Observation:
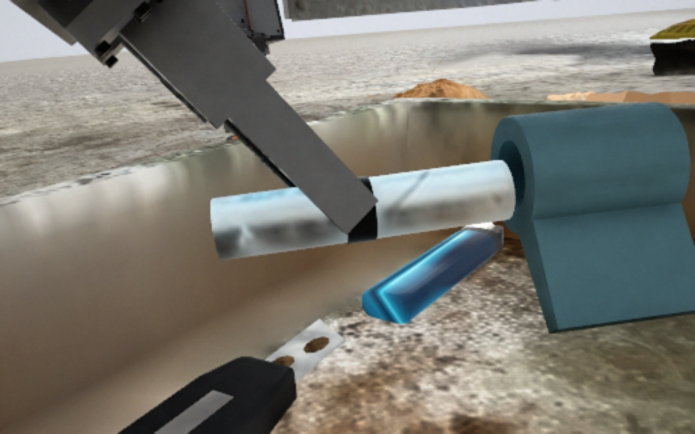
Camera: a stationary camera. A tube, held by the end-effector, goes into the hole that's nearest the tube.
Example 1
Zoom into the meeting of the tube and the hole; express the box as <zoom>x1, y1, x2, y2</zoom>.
<zoom>370, 40, 630, 300</zoom>
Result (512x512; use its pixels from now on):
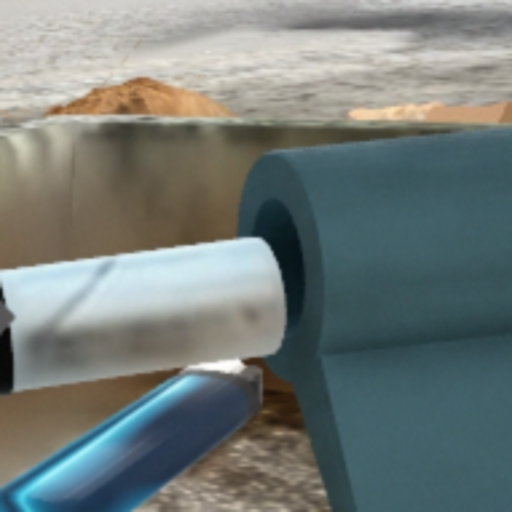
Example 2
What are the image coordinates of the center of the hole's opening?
(276, 268)
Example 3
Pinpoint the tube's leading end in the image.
(264, 295)
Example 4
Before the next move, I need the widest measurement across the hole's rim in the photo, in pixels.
141 px
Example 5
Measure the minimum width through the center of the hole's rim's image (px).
52 px
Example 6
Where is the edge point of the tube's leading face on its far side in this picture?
(244, 297)
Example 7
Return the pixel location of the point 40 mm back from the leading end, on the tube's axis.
(15, 331)
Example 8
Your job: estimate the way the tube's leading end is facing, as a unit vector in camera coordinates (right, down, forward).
[0.99, -0.14, 0.09]
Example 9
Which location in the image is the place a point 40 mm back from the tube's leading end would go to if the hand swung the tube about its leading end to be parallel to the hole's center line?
(15, 323)
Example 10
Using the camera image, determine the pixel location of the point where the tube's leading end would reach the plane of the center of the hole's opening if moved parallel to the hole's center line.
(269, 295)
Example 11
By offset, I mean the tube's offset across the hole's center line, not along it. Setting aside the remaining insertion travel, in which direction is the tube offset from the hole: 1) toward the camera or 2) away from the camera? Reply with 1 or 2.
2
